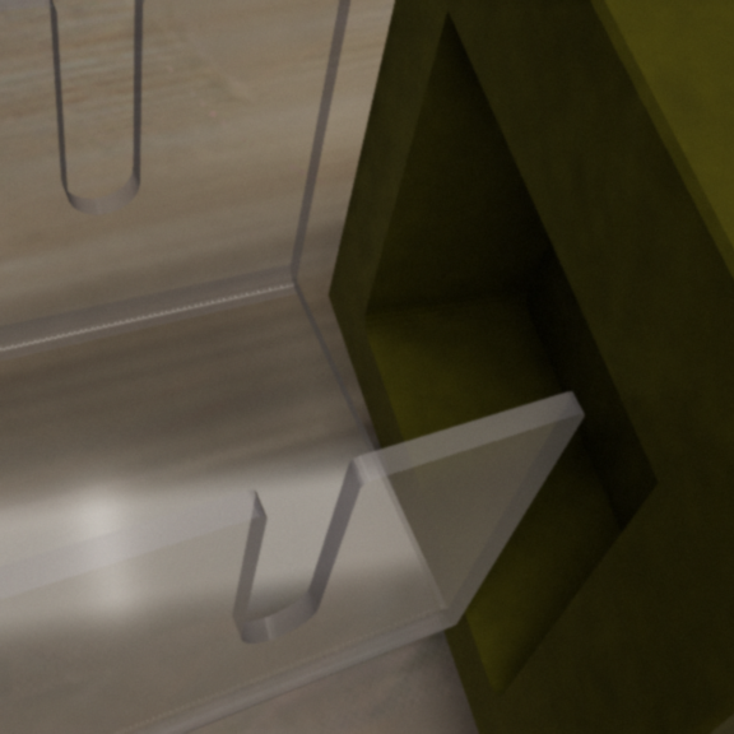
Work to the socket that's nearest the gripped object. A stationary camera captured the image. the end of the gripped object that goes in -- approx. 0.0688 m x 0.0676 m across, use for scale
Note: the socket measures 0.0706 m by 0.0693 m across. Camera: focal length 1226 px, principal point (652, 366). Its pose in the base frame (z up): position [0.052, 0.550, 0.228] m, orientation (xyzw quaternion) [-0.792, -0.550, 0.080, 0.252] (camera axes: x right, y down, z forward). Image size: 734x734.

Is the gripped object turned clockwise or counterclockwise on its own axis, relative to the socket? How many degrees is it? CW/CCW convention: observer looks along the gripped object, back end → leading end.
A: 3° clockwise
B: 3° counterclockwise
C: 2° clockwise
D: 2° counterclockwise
C

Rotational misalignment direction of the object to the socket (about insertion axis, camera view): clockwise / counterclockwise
clockwise

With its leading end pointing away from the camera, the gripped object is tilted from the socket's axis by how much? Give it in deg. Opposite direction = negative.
2
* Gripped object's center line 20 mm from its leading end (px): (261, 364)

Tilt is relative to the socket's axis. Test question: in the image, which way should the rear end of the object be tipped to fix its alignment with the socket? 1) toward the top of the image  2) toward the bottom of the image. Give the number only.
1

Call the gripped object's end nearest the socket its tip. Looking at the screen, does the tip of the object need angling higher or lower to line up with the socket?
Lower

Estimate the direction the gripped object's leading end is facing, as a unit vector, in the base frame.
[-0.10, 0.97, -0.20]
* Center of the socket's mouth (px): (474, 383)
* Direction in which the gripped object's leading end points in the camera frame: [0.82, -0.25, 0.52]
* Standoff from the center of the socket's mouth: 7 mm
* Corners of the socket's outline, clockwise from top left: (447, 9), (658, 482), (496, 703), (362, 323)

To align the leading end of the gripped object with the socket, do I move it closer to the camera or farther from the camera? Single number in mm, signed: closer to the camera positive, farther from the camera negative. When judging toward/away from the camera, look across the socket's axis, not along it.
4

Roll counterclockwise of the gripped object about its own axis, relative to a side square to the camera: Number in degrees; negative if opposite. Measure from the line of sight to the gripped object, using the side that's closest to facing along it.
28
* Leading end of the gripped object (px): (404, 328)

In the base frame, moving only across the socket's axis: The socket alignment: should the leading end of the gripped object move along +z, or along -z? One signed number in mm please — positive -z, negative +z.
1
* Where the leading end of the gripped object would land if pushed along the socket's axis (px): (451, 321)

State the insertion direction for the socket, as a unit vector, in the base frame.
[0.00, 0.98, -0.21]
